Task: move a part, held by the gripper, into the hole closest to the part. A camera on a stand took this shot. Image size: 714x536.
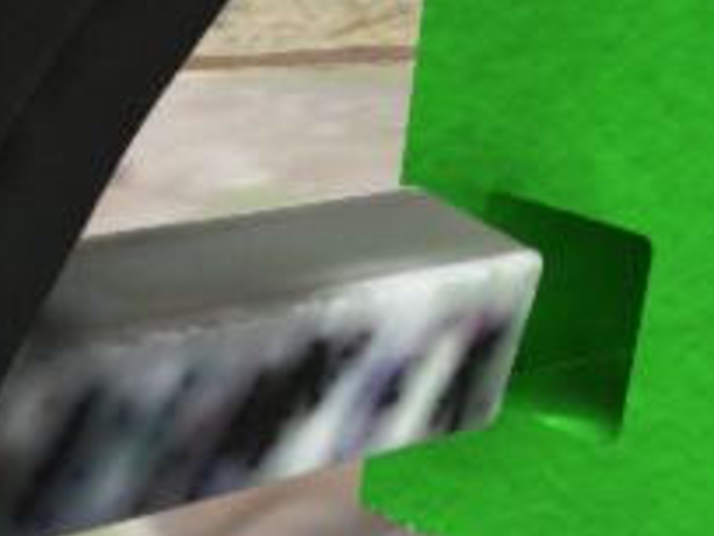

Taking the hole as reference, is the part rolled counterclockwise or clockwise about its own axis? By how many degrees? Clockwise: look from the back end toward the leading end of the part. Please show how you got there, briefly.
Across its leading end, its midline runs from (436, 388) to (484, 216)
Matched to the hole, that would run from (447, 393) to (472, 211)
So it's rolled about 9° clockwise
Answer: clockwise, 9°
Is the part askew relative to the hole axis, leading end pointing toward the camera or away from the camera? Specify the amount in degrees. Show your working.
If it were straight, the part would be seen about 41° from end-on
It's seen about 42° from end-on
Its back end leans 42 - 41 = 1° away from the camera, so its leading end points toward the camera
Answer: toward, 1°
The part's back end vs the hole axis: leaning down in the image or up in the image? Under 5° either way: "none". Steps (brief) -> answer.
Leading end at (459, 304)
30 mm back along its center line: (187, 363)
If it were straight, that would be at (186, 357)
The difference has a component of 5.6 px down in the image
At about 13.91 px/mm, that's 5.6 / 13.91 = 0.4 mm
Its back end leans asin(0.4 / 30) = 1° that way, so its leading end points up in the image
Answer: none
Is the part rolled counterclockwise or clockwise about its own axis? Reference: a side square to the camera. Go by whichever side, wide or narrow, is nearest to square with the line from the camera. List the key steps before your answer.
Across its leading end, its midline runs from (436, 388) to (484, 216)
Square to the camera, that would run from (478, 397) to (441, 210)
So it's rolled about 34° clockwise
Answer: clockwise
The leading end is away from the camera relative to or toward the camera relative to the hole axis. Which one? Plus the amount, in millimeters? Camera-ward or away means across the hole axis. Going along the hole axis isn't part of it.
away, 5.2 mm
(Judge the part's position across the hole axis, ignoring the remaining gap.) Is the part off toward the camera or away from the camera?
away from the camera
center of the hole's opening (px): (552, 318)
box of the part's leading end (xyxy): [373, 179, 554, 428]
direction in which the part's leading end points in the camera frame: [0.74, -0.22, 0.63]
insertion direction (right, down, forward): [0.74, -0.21, 0.63]
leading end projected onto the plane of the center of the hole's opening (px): (497, 296)
